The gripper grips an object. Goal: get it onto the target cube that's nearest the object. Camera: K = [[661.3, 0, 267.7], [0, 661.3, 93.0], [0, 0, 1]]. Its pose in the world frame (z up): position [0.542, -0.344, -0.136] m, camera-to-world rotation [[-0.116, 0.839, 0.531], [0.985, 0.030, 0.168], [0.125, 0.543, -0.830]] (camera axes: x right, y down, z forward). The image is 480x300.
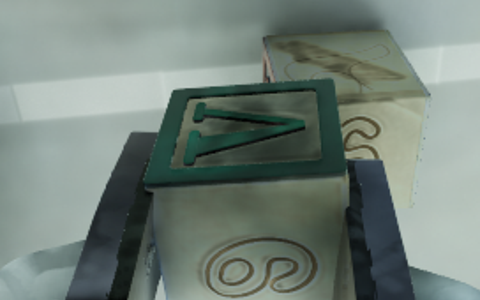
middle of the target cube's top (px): (352, 161)
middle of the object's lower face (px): (259, 153)
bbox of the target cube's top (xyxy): [278, 94, 433, 221]
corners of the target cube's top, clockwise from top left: (280, 104), (433, 94), (413, 209), (278, 221)
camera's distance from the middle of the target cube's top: 13.9 cm
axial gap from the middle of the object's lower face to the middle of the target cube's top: 4.9 mm
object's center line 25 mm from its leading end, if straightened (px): (276, 250)
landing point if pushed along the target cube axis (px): (256, 138)

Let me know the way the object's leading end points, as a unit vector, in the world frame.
[0.08, 0.16, -0.98]

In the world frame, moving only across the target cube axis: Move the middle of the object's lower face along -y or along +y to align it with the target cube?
+y

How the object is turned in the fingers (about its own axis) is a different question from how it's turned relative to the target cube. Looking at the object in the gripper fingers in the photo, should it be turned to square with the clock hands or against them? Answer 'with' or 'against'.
with

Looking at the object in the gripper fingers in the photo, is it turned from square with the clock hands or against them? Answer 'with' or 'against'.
against

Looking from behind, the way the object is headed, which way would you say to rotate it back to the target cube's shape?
Clockwise.

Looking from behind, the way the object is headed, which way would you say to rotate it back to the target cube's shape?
Clockwise.

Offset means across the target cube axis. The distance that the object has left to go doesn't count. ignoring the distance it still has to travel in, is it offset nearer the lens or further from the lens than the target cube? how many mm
nearer the lens, 12.4 mm

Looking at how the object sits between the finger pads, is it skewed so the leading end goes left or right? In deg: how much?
0°

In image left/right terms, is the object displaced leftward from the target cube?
Yes

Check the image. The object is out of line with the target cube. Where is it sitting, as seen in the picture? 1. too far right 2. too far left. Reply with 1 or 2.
2

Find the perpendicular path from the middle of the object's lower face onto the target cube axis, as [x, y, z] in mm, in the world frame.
[5.4, 20.7, 0.0]

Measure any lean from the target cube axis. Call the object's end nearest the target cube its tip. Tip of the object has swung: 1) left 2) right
2

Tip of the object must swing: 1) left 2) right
1

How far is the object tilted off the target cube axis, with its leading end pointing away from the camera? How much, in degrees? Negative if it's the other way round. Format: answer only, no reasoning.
8

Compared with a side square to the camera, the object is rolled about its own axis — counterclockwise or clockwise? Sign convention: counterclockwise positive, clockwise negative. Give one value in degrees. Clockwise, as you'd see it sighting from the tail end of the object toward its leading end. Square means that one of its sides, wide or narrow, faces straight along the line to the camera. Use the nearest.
9
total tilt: 11°
